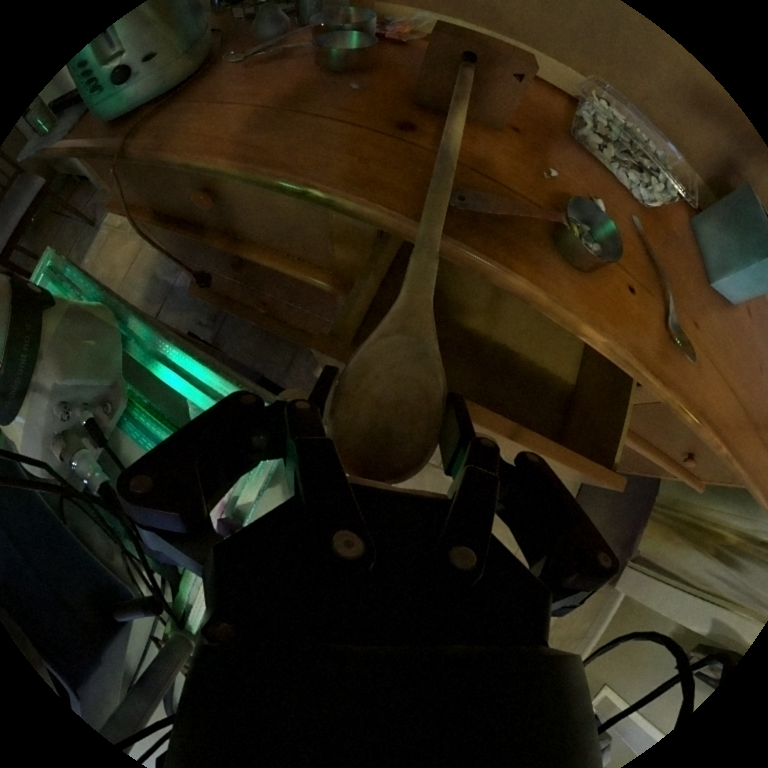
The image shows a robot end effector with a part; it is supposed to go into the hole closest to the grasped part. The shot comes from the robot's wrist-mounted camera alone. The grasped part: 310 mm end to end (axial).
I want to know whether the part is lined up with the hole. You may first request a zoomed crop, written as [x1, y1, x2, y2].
[420, 20, 520, 120]
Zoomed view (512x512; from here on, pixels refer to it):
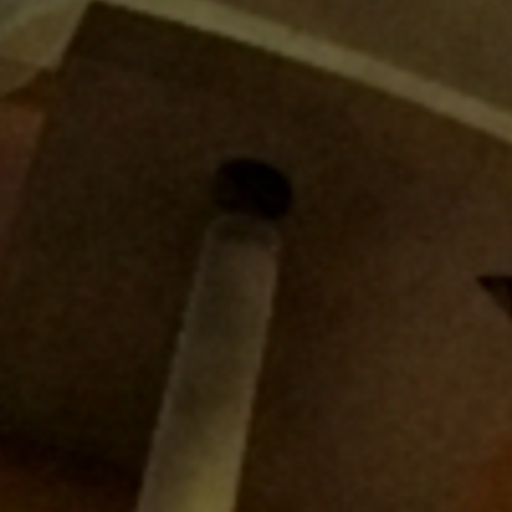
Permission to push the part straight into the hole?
Not yet. Tilt the part's back end 8 degrees closer to the camera, pivoting on its leading end. Shift the part 3 mm closer to the camera. Then slide it straight in.
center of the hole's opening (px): (251, 191)
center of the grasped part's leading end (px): (244, 233)
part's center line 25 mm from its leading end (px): (230, 301)
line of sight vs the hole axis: 20 degrees
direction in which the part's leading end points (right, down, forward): [0.23, -0.97, 0.00]
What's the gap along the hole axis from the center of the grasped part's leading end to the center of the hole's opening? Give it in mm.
Unclear at this size: probably 7 to 39 mm. A closer look would help.
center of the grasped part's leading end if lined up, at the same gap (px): (247, 219)
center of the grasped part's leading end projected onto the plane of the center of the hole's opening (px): (248, 205)
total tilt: 8 degrees
